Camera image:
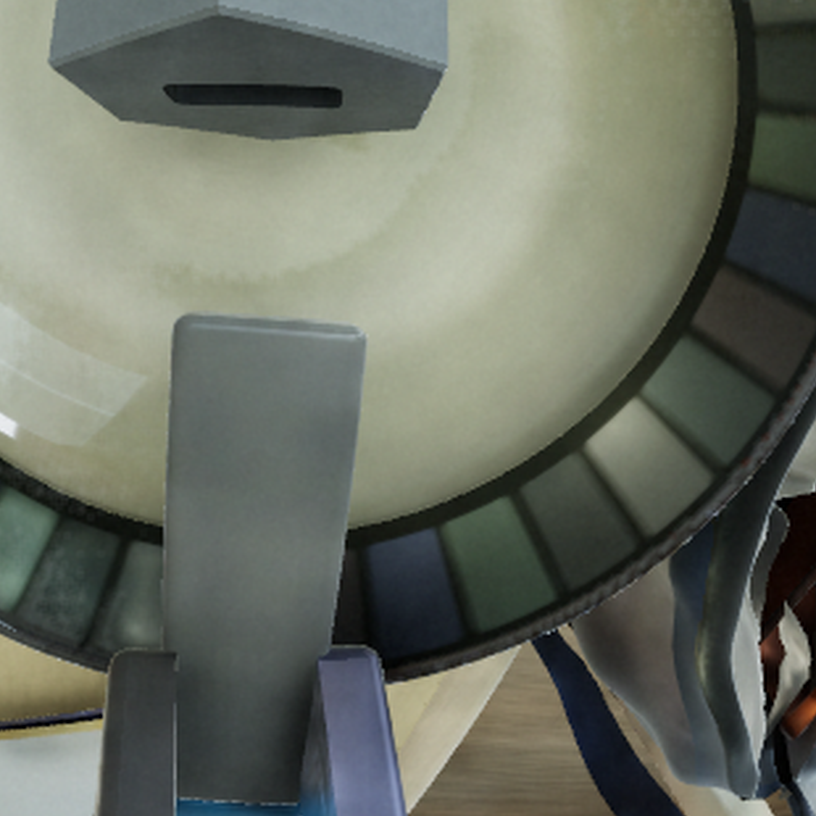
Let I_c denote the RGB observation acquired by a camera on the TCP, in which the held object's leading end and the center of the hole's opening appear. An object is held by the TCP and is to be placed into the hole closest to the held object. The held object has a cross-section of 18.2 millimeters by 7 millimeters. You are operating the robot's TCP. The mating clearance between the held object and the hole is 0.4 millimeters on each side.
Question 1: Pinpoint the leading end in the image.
(271, 317)
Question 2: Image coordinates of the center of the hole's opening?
(253, 95)
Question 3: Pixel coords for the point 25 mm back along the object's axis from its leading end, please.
(252, 557)
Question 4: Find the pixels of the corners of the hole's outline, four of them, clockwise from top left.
(158, 84), (342, 87), (341, 109), (176, 105)
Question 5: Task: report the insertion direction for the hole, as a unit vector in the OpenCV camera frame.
[0.06, -0.99, -0.11]
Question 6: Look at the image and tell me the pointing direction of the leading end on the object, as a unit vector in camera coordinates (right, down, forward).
[0.07, -0.98, -0.16]
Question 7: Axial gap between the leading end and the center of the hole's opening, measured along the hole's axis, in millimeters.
24 mm
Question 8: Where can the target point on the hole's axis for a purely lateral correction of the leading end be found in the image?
(240, 312)
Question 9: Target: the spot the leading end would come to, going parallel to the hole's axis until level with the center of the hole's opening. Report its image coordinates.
(285, 77)
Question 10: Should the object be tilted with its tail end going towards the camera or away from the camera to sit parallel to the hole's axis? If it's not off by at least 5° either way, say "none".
none
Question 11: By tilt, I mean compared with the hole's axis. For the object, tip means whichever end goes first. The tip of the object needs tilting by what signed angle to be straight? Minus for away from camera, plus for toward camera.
-3°
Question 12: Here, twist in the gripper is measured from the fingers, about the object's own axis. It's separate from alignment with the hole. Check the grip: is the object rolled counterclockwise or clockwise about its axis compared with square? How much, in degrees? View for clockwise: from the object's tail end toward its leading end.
5° counterclockwise
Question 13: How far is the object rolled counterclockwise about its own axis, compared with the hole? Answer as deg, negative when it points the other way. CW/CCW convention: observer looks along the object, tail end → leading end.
-7
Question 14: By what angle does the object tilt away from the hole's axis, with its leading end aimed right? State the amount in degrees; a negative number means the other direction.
1
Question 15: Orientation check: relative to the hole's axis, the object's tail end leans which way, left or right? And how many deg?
1° left
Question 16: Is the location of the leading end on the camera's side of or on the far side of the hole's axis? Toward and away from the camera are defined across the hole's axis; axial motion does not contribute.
Camera's side
